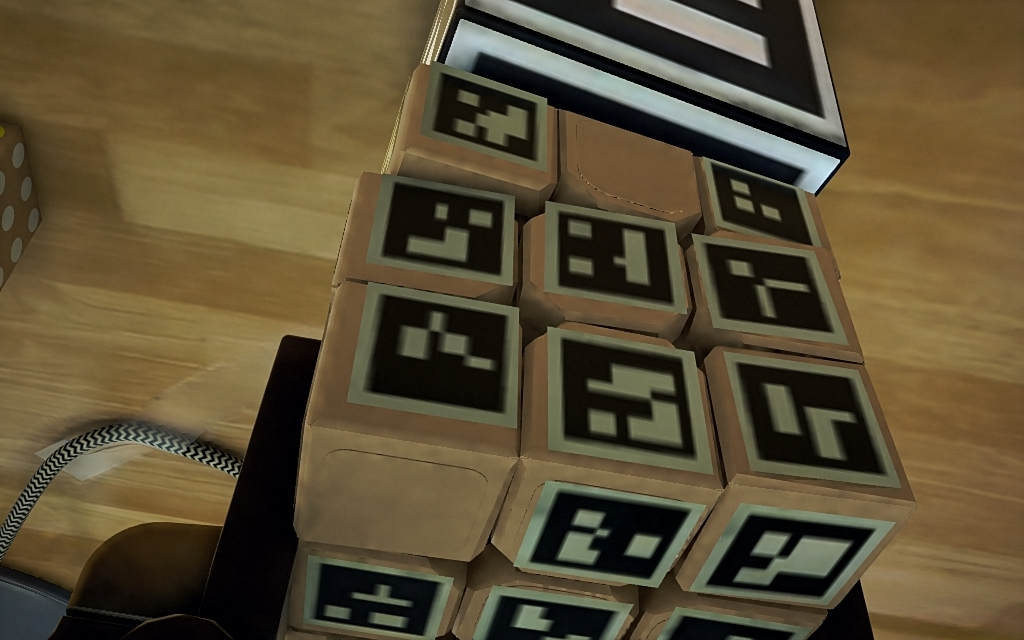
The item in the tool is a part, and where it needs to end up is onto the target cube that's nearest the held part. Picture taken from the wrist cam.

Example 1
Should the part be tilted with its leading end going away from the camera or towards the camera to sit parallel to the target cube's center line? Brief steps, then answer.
If it were straight, the part would be seen about 45° from end-on
It's seen about 42° from end-on
Its rear end leans 45 - 42 = 3° towards the camera, so its leading end points away from the camera
Answer: Towards

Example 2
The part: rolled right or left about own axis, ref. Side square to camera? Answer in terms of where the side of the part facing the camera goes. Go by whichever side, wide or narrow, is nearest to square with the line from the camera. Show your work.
Across its leading end, its midline runs from (366, 220) to (726, 328)
Square to the camera, that would run from (363, 268) to (747, 284)
So it's rolled about 19° right
Answer: Right

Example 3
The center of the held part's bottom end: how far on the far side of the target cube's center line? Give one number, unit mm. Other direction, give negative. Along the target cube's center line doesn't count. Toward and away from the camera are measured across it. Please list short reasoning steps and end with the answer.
Leading end at (553, 276), target cube at (578, 231)
Gap along the axis ≈ 5.9 mm
Pushed straight on, it lands at (555, 248)
Its miss has a component of 18.6 px away from the camera
Scale that way ≈ 4.84 px/mm
Offset = 18.6 / 4.84 = 3.8 mm
Answer: +3.8

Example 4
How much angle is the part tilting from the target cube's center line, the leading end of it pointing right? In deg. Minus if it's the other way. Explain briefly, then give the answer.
Leading end at (553, 276)
50 mm back along its center line: (540, 574)
If it were straight, that would be at (527, 588)
The difference has a component of 12.2 px right
At about 8.9 px/mm, that's 12.2 / 8.9 = 1.4 mm
Its rear end leans asin(1.4 / 50) = 2° that way, so its leading end points left
Answer: -2

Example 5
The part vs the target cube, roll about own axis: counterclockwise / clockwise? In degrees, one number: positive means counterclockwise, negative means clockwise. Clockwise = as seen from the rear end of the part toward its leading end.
+1
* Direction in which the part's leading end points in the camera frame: [0.06, -0.70, 0.71]
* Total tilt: 4°
